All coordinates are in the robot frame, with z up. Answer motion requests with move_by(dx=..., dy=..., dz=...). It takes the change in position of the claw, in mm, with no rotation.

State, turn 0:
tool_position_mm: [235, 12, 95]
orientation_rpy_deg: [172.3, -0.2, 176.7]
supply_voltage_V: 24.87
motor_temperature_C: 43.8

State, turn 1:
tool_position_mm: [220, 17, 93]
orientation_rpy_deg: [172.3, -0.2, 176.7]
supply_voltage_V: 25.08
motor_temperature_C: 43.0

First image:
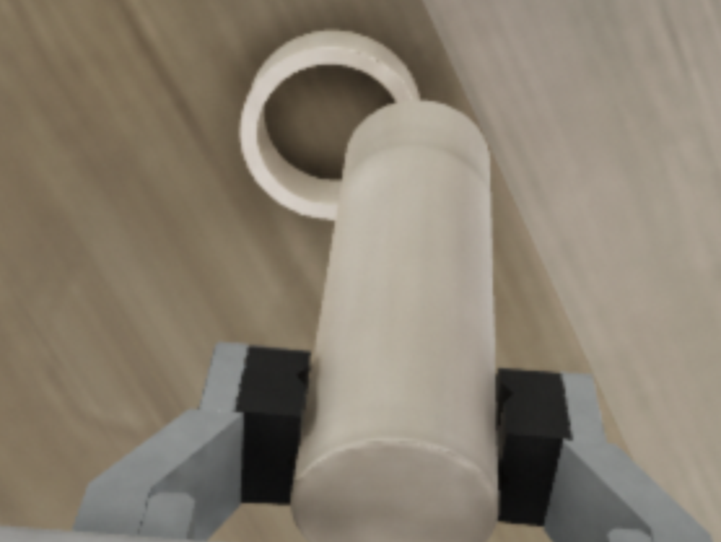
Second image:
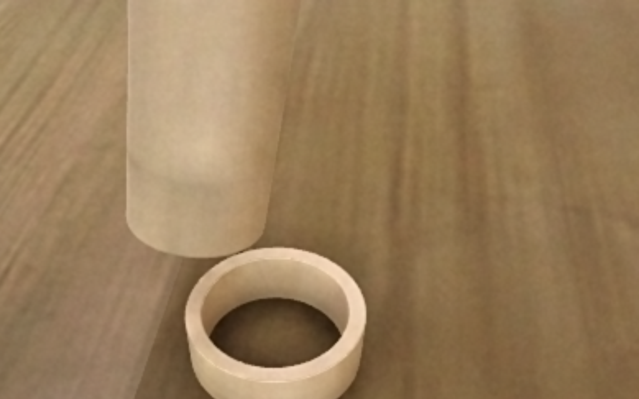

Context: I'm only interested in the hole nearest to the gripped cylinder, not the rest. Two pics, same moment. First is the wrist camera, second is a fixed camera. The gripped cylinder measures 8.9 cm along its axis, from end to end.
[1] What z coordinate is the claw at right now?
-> 93 mm

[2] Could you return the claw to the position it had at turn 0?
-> move_by(dx=15, dy=-5, dz=2)
